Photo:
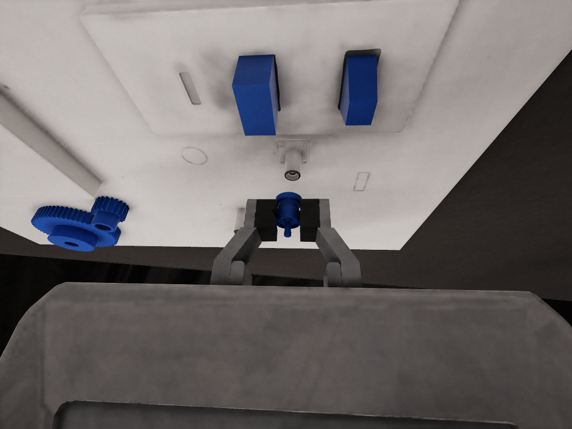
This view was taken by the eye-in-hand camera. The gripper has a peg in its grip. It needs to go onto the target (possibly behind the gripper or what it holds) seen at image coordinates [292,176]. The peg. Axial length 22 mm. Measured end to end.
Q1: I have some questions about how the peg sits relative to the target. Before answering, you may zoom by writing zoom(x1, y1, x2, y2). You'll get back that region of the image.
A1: zoom(220, 120, 330, 230)
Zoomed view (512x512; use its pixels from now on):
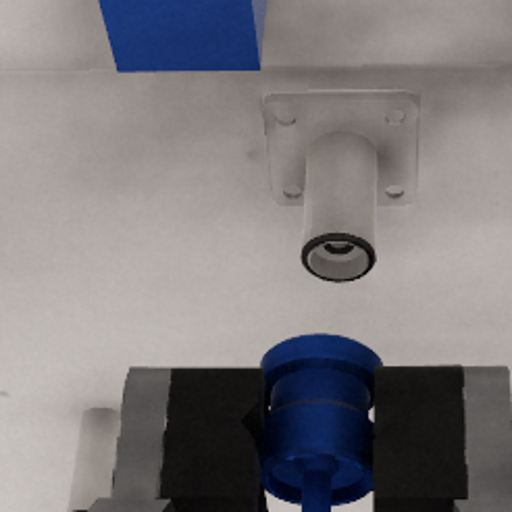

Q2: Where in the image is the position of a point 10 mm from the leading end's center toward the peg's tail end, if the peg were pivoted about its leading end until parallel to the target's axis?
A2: (318, 441)

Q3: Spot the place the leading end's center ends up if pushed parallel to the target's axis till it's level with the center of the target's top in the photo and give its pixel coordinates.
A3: (323, 321)

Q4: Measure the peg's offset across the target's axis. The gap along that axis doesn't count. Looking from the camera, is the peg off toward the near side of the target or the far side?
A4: Far side

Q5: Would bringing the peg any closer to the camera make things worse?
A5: No

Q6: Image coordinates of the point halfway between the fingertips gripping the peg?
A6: (320, 383)

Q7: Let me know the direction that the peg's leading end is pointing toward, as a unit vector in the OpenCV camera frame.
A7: [0.03, -0.87, 0.50]

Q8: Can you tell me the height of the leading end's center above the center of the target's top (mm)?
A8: 6.5 mm

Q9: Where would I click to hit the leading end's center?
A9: (321, 367)

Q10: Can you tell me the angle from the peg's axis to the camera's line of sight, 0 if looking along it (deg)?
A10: 57 degrees

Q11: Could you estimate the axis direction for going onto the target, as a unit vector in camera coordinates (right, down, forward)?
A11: [0.04, -0.87, 0.49]

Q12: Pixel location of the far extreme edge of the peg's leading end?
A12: (320, 400)

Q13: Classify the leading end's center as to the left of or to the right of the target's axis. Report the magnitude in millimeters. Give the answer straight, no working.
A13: left, 1.4 mm

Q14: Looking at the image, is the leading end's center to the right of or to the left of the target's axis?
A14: left
